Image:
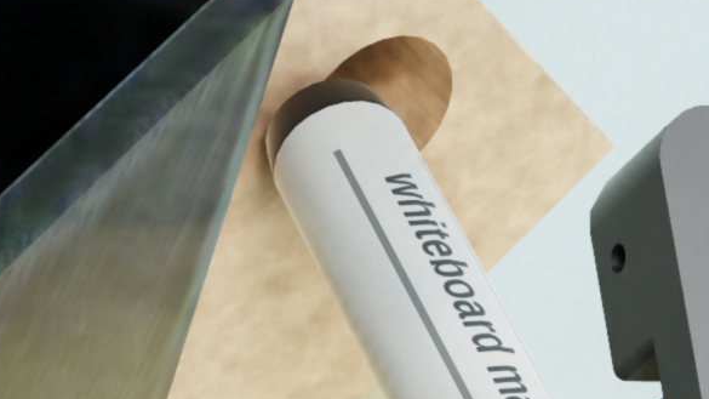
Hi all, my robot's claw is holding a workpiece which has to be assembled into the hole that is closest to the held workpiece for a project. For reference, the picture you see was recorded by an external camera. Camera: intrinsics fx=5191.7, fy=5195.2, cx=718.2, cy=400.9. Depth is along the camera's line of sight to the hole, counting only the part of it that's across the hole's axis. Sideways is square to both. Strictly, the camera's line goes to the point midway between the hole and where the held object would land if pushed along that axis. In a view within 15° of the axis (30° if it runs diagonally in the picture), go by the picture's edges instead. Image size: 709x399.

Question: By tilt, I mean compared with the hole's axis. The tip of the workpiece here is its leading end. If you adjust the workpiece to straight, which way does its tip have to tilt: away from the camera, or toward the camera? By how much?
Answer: Toward the camera, 8 degrees
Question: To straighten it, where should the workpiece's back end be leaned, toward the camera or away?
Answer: It should be leaned away from the camera.
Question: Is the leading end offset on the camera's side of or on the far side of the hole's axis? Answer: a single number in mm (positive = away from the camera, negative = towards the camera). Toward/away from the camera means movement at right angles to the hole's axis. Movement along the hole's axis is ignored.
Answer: -8.2
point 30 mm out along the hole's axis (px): (518, 254)
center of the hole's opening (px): (376, 112)
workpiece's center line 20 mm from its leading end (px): (379, 230)
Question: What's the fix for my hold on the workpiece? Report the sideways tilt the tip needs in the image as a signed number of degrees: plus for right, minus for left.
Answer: -11°
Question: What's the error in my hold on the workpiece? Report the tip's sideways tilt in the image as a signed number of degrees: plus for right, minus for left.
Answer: 11°
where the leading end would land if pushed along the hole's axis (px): (310, 111)
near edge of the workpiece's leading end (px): (290, 88)
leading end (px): (323, 125)
